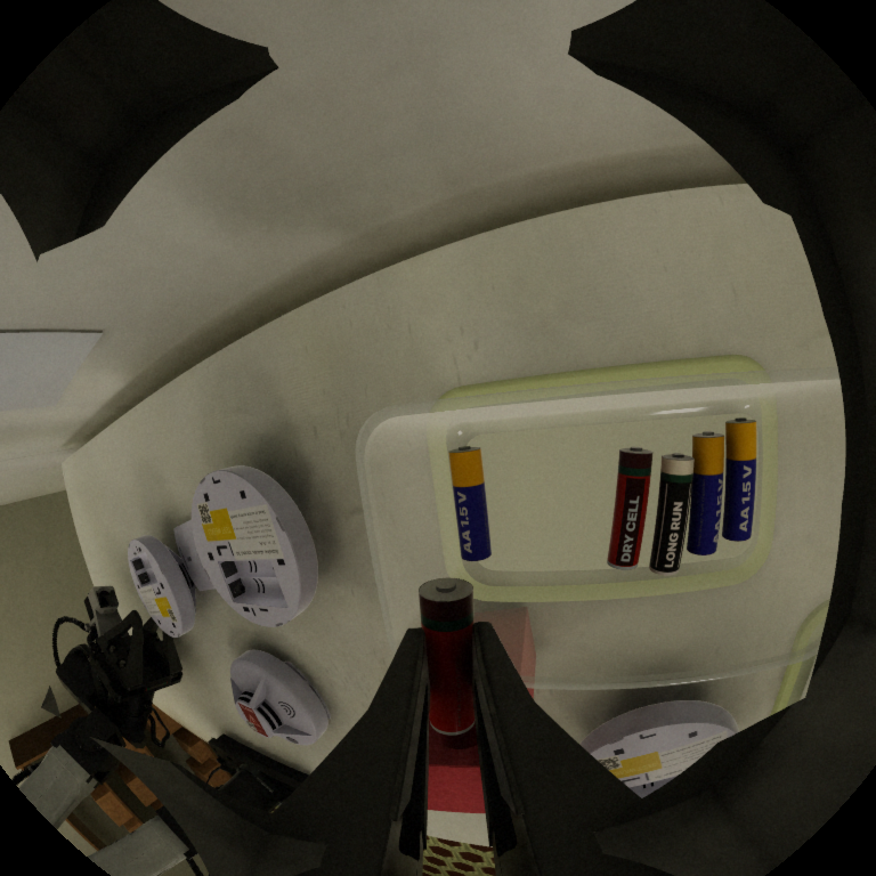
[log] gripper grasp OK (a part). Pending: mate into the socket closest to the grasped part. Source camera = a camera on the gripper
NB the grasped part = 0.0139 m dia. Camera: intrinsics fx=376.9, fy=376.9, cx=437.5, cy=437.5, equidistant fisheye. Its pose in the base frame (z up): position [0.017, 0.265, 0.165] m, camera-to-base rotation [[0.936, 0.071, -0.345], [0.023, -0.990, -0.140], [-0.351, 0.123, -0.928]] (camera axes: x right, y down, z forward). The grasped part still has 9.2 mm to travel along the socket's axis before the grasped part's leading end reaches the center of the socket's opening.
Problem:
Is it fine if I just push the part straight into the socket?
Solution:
Not yet. Tilt the part's back end 11° to the left and 3° away from the viewer, pivoting on its leading end. Shift the part 2.2 mm to the right and 2.4 mm away from the viewer. Then push it straight in.
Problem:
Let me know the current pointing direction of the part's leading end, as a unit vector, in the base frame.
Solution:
[0.10, -0.99, 0.05]
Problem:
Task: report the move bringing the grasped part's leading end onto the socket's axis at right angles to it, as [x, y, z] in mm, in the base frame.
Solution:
[0.6, 0.2, -3.2]
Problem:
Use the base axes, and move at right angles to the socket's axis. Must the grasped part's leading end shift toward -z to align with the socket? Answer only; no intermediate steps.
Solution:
Yes
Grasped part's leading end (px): (452, 720)
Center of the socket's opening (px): (463, 731)
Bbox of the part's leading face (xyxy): [430, 705, 475, 735]
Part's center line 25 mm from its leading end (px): (449, 661)
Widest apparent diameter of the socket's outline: 51 px
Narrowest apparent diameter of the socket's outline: 34 px
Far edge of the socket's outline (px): (458, 715)
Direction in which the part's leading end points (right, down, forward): [0.05, 1.00, 0.06]
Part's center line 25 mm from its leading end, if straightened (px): (432, 662)
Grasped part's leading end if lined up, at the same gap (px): (457, 713)
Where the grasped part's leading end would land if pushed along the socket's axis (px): (458, 737)
